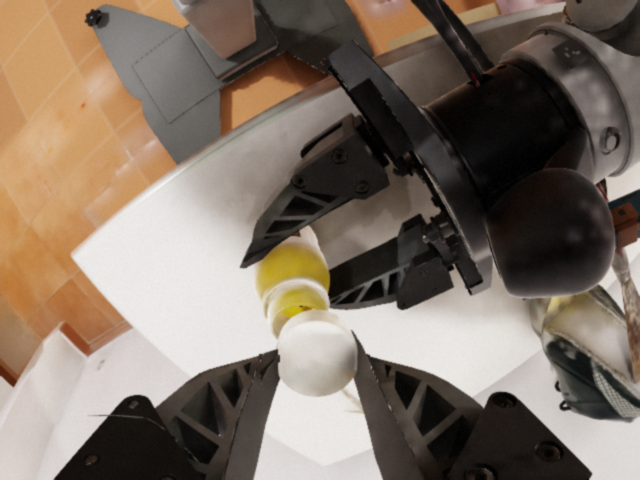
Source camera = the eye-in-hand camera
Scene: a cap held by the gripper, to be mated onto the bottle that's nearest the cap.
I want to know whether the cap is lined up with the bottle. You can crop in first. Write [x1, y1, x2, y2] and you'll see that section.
[230, 290, 380, 440]
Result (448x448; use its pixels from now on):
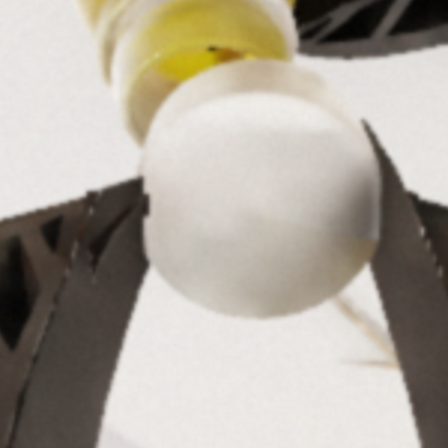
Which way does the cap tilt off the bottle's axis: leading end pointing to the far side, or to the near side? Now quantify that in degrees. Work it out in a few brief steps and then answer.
If it were straight, the cap would be seen about 46° from end-on
It's seen about 21° from end-on
Its back end leans 46 - 21 = 25° to the near side, so its leading end points to the far side
=> far side, 25 degrees
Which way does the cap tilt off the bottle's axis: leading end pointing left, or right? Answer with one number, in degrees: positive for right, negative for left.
4
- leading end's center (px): (257, 166)
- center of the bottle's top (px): (212, 112)
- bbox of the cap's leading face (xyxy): [143, 57, 370, 266]
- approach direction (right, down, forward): [-0.17, -0.42, 0.89]
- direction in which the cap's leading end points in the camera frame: [-0.03, -0.01, 1.00]
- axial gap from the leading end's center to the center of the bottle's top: 11.8 mm
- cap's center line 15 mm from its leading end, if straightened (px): (276, 248)
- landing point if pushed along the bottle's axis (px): (244, 111)
